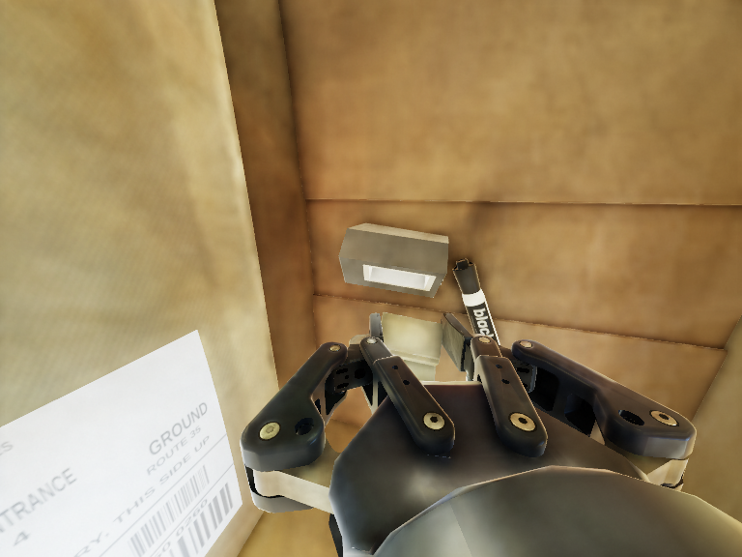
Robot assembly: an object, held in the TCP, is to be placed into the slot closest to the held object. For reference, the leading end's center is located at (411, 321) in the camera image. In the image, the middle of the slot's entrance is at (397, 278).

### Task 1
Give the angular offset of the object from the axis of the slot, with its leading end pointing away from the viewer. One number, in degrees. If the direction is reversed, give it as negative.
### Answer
0.5
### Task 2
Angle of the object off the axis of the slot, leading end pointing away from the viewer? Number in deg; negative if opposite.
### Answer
0.5
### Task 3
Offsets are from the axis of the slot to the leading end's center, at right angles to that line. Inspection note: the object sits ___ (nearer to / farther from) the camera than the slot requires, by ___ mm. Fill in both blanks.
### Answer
Farther from, 9.6 mm
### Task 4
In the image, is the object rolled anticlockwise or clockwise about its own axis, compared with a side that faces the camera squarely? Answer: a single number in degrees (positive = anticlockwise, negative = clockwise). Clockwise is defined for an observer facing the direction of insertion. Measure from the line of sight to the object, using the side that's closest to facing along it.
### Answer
-5.3
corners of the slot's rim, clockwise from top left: (368, 266), (429, 276), (424, 289), (369, 279)
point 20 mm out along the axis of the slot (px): (393, 302)
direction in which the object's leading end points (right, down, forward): [0.21, -0.86, 0.46]
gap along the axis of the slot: 28.7 mm
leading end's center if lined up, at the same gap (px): (391, 313)
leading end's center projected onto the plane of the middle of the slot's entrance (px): (415, 286)
